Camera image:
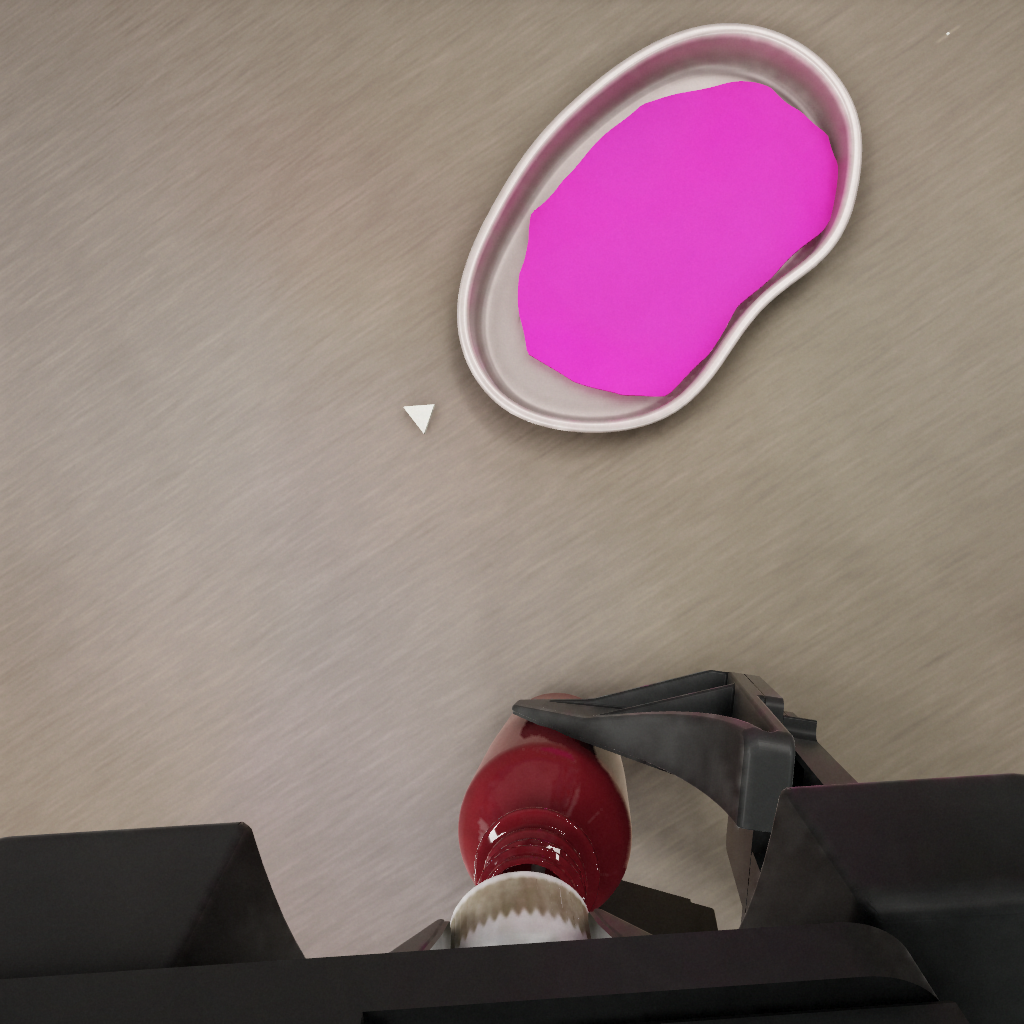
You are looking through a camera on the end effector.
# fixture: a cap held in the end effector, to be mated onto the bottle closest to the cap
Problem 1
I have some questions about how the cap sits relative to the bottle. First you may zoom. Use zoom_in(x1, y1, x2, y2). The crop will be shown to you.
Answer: zoom_in(400, 724, 700, 1024)
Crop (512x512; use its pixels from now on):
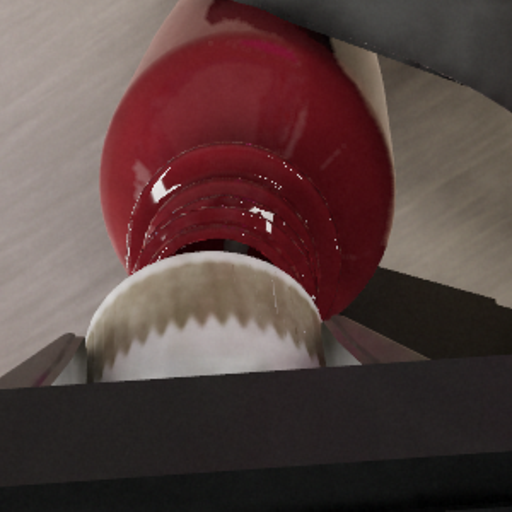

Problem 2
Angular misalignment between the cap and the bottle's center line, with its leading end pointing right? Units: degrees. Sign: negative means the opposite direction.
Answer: -13

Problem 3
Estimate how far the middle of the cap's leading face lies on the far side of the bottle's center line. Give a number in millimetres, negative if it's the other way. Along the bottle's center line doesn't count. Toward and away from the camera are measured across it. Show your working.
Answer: Leading end at (205, 350), bottle at (220, 318)
Gap along the axis ≈ 17.3 mm
Pushed straight on, it lands at (218, 285)
Its miss has a component of 31.9 px toward the camera
Scale that way ≈ 7.38 px/mm
Offset = 31.9 / 7.38 = 4.3 mm
Answer: -4.3

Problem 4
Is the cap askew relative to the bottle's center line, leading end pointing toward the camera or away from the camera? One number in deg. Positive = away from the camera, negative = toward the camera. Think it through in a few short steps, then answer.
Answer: Leading end at (205, 350)
10 mm back along its center line: (210, 422)
If it were straight, that would be at (195, 396)
The difference has a component of 25.4 px away from the camera
At about 8.87 px/mm, that's 25.4 / 8.87 = 2.9 mm
Its tail end leans asin(2.9 / 10) = 17° that way, so its leading end points toward the camera
Answer: -17

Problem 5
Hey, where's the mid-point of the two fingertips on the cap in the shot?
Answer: (195, 358)
